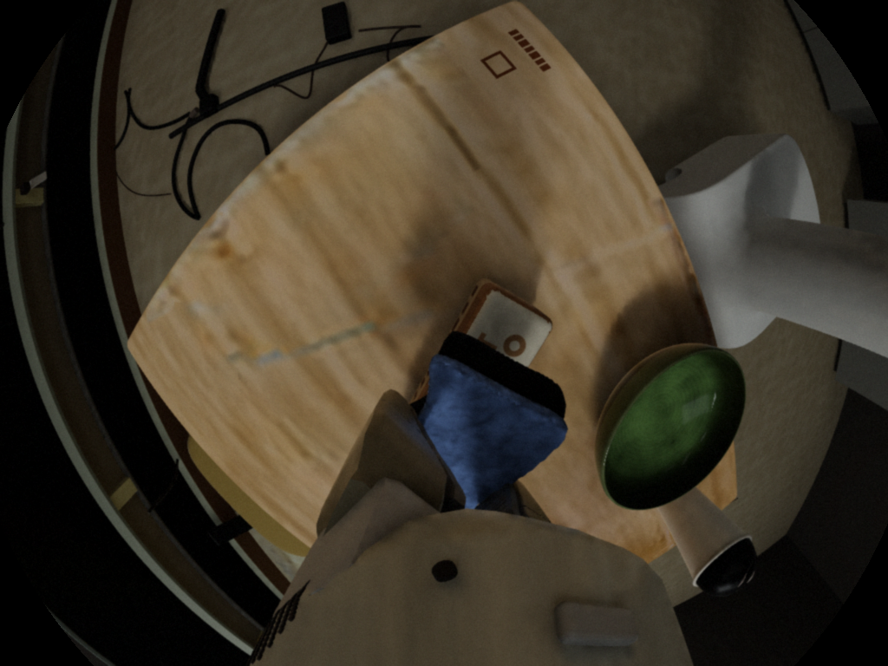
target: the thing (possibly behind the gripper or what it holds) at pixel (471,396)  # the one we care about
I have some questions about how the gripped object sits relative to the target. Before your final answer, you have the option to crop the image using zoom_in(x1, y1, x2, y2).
zoom_in(250, 200, 600, 550)
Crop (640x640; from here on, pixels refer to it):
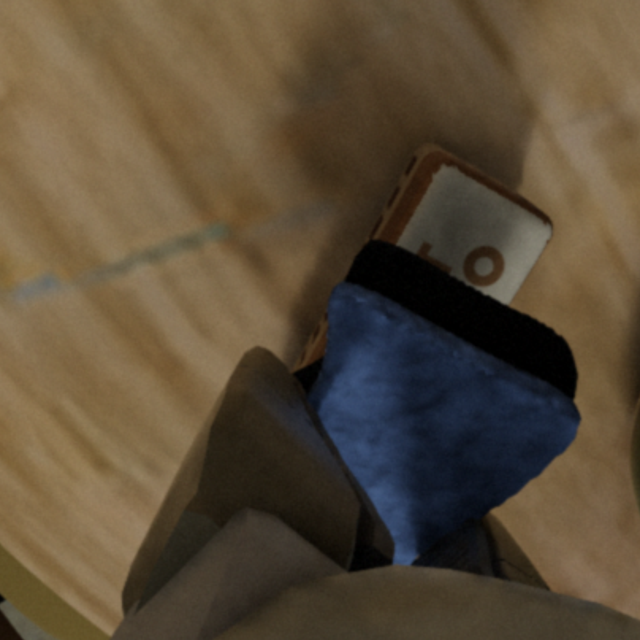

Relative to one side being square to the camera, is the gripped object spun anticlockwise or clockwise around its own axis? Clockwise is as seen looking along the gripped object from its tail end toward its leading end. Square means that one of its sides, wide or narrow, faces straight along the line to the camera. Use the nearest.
Clockwise

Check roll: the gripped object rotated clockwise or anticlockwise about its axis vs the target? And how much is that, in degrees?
1 degree anticlockwise

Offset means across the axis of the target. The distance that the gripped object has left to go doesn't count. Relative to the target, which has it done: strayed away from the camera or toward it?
toward

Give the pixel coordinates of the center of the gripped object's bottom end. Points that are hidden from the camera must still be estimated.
(388, 401)

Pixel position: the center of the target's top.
(404, 359)

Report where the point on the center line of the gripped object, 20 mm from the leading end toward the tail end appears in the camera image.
(374, 436)

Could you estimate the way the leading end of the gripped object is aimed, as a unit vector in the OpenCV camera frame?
[0.26, -0.33, 0.91]

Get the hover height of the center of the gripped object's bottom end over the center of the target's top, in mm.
40

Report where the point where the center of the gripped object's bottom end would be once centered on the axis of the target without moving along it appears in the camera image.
(414, 412)

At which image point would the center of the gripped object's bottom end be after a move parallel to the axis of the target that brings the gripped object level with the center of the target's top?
(382, 348)

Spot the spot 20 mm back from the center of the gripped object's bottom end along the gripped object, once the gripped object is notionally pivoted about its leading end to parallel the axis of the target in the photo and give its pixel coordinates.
(392, 434)
